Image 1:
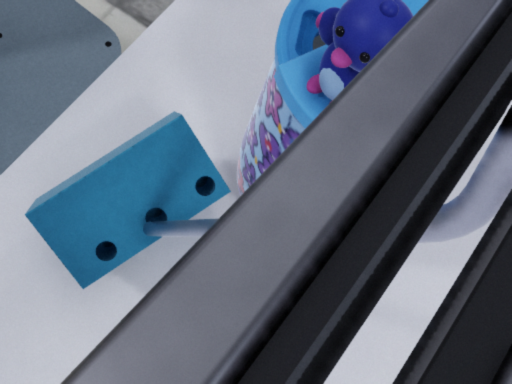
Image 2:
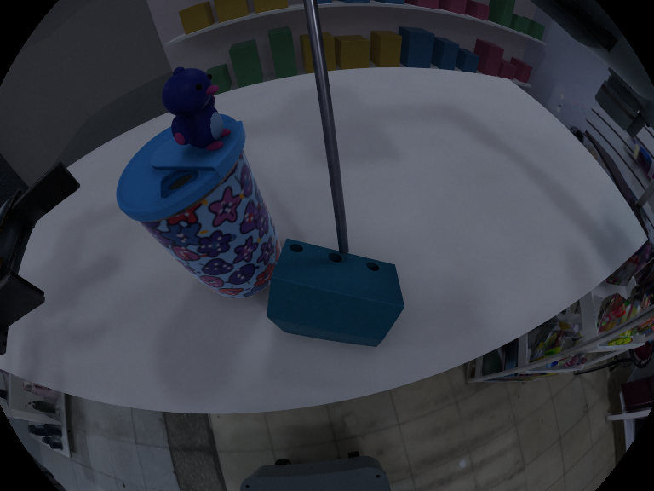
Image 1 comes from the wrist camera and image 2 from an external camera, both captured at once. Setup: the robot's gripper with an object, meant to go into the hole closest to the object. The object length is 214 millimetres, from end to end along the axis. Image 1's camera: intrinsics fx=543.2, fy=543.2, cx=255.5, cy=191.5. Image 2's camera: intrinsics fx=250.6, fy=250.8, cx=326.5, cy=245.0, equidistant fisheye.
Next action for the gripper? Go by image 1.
Tilt the object's back end 15° to the left and 15° toward the bottom of the picture, pivoting on its leading end. Shift the object 3 mm to the right and 3 mm toward the top of the picture. Then push it straight in.
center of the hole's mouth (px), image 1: (156, 218)
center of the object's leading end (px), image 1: (149, 228)
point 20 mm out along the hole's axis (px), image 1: (159, 230)
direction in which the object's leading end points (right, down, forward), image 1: [-0.48, 0.09, 0.88]
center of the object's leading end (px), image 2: (344, 251)
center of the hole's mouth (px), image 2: (335, 257)
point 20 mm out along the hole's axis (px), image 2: (344, 230)
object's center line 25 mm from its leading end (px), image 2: (340, 216)
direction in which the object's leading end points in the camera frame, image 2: [0.13, 0.79, 0.60]
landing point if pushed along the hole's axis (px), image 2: (341, 258)
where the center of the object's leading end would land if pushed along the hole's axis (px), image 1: (149, 225)
